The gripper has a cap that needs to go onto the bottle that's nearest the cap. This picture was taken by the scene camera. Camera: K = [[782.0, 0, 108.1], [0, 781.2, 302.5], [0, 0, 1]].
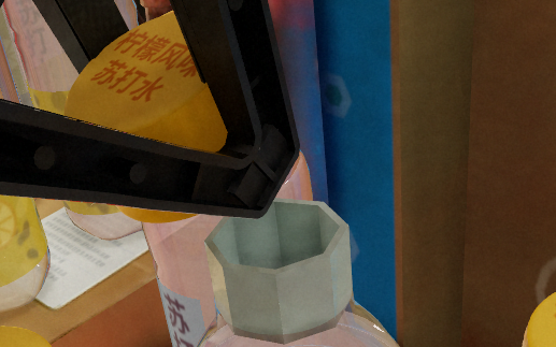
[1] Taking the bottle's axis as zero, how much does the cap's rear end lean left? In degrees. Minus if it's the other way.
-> 14
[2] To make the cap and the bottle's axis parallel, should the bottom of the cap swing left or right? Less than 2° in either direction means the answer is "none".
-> left
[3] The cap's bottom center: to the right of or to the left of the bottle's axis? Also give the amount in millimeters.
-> 12 mm left
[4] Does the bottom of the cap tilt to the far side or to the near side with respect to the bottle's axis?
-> far side
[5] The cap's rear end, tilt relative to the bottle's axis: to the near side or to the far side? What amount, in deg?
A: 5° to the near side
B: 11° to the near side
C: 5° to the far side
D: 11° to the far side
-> B
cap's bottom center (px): (191, 155)
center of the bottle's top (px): (274, 233)
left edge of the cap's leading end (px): (111, 188)
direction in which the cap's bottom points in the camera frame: [0.47, 0.60, 0.65]
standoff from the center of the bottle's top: 18 mm
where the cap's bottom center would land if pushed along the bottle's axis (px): (208, 243)
